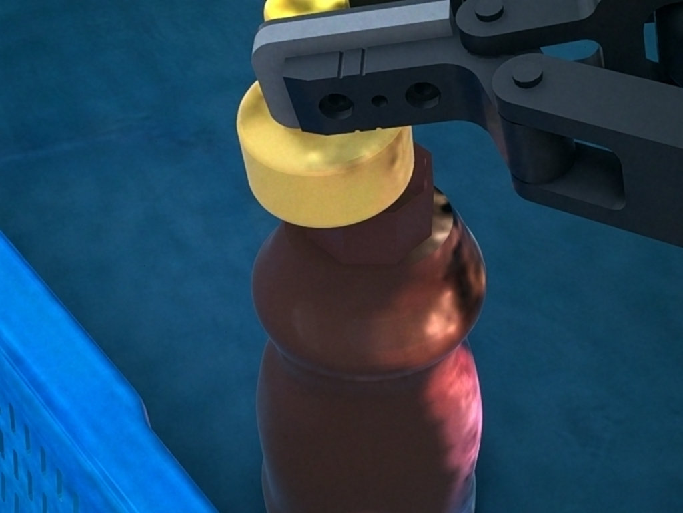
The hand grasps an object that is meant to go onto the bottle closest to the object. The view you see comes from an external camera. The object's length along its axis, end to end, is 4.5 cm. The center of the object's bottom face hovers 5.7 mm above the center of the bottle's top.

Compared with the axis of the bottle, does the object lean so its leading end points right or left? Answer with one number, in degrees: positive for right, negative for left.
5

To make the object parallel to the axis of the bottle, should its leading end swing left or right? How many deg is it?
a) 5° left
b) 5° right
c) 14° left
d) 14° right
a

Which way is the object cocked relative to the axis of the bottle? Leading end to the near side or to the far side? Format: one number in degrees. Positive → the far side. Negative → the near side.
1

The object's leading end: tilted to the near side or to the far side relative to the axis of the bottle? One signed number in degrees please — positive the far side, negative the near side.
1

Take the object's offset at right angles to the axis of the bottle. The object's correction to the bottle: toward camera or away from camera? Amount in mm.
Away from camera, 5.2 mm.

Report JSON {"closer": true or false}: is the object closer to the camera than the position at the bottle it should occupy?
{"closer": true}

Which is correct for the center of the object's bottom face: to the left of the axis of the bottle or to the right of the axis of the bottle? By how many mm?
Left, 8.3 mm

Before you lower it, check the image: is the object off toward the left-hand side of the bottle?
Yes

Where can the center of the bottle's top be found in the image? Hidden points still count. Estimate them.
(370, 171)

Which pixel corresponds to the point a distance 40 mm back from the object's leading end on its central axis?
(308, 23)

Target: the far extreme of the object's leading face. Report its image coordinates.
(331, 113)

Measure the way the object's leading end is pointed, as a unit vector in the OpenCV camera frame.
[0.10, 0.65, 0.75]

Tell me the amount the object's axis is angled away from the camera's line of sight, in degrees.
45°

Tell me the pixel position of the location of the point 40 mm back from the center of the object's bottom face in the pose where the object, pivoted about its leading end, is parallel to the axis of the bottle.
(327, 20)

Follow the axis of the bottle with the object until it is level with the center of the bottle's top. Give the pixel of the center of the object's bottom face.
(331, 189)
